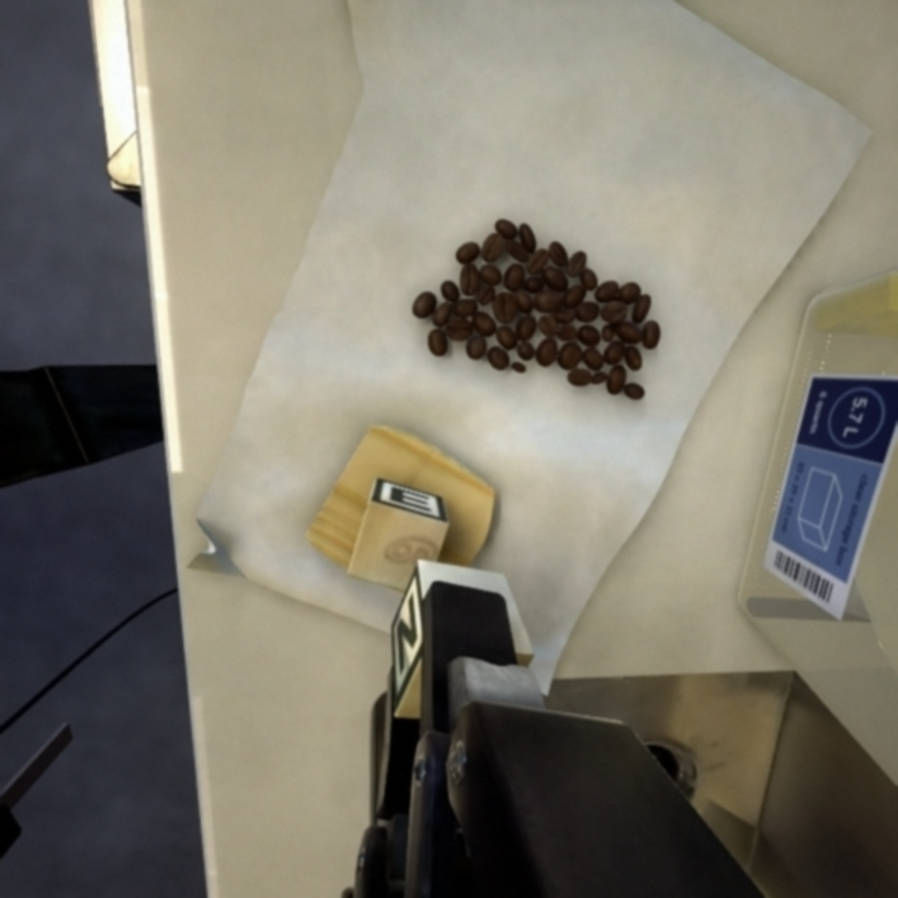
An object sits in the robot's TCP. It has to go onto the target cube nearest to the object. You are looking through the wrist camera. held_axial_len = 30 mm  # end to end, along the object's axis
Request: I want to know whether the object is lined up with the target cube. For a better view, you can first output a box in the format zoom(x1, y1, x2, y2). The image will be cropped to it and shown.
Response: zoom(240, 420, 570, 750)
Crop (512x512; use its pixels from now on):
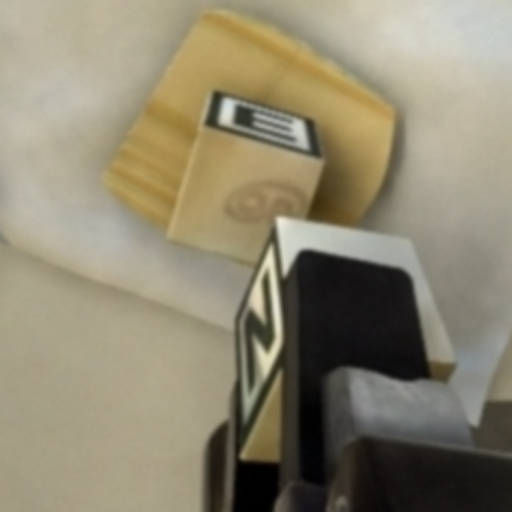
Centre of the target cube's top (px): (245, 202)
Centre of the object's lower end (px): (321, 279)
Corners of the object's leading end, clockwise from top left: (276, 214), (411, 237), (361, 335), (233, 319)
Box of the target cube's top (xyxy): [163, 124, 327, 274]
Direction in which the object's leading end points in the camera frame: [-0.15, -0.45, 0.88]
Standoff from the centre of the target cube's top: 14 mm
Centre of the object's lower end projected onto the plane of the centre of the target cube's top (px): (316, 245)
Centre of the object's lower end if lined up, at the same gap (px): (244, 232)
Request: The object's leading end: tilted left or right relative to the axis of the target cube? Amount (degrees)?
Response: 2° left
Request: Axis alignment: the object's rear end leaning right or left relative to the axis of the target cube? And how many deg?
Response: 2° right
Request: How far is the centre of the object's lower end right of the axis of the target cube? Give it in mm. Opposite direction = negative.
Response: 15
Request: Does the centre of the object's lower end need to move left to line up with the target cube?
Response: Yes
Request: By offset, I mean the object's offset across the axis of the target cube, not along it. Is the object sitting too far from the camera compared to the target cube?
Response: Yes
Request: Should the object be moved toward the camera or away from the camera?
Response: toward the camera
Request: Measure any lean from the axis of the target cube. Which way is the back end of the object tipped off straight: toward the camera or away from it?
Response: The back end is tipped away from the camera.
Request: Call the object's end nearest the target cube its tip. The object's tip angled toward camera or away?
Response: toward
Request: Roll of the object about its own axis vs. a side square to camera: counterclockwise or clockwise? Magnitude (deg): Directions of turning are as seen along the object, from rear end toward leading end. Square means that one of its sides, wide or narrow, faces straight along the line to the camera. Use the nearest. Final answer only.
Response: 27° clockwise
